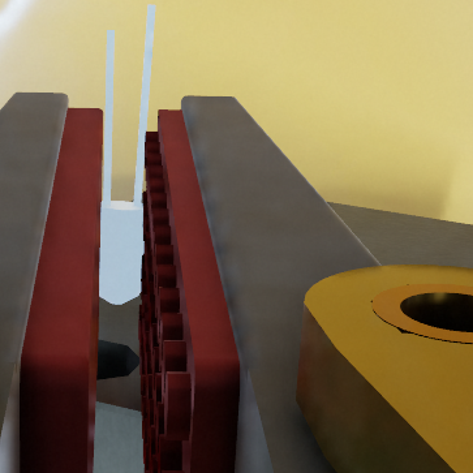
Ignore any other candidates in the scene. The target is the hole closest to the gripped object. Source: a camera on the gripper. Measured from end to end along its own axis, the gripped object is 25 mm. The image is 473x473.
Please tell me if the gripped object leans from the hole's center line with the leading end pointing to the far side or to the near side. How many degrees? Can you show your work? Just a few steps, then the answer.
If it were straight, the gripped object would be seen about 67° from end-on
It's seen about 78° from end-on
Its tail end leans 78 - 67 = 11° to the far side, so its leading end points to the near side
=> Near side, 11°

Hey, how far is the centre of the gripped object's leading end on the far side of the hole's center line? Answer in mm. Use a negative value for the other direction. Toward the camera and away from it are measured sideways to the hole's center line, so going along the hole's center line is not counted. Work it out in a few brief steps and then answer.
Leading end at (116, 303), hole at (92, 358)
Gap along the axis ≈ 8.4 mm
Pushed straight in, it lands at (112, 390)
Its miss has a component of 30.3 px to the near side
Scale that way ≈ 4.75 px/mm
Offset = 30.3 / 4.75 = 6.4 mm
=> -6.4

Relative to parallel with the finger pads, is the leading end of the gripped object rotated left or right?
Left

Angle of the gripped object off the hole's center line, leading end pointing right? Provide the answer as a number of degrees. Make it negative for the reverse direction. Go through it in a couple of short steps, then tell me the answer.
Leading end at (116, 303)
20 mm back along its center line: (129, 68)
If it were straight, that would be at (127, 73)
The difference has a component of 2.2 px right
At about 12.22 px/mm, that's 2.2 / 12.22 = 0.2 mm
Its tail end leans asin(0.2 / 20) = 1° that way, so its leading end points left
=> -1

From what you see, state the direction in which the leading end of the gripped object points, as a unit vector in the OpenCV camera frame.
[-0.05, 0.97, 0.22]

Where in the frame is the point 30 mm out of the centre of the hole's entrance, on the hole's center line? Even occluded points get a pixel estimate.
(105, 38)

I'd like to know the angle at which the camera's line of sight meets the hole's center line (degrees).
65°

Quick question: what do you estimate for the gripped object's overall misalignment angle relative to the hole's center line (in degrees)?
11°
